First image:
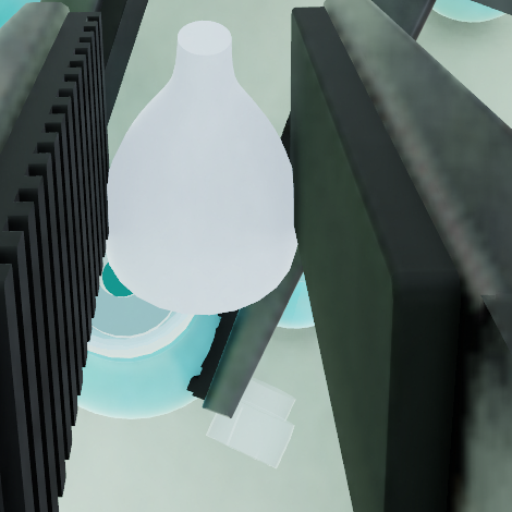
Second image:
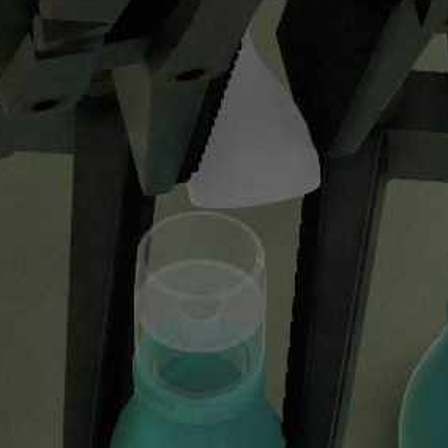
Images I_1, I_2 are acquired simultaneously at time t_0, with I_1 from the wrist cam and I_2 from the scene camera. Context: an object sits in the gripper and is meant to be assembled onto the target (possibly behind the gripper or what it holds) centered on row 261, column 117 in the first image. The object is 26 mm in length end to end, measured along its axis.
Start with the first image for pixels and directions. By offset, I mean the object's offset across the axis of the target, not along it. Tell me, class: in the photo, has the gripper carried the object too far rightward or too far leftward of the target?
It has carried it too far rightward.
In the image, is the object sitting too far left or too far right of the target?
Right
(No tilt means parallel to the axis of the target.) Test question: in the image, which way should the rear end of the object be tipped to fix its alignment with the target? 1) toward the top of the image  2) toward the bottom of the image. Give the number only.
2
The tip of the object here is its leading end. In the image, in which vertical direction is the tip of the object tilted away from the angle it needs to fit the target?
Down
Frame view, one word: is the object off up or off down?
up
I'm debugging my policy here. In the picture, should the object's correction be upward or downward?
Downward
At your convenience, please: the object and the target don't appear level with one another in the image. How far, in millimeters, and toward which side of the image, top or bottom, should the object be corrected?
Toward the bottom, 1.2 mm
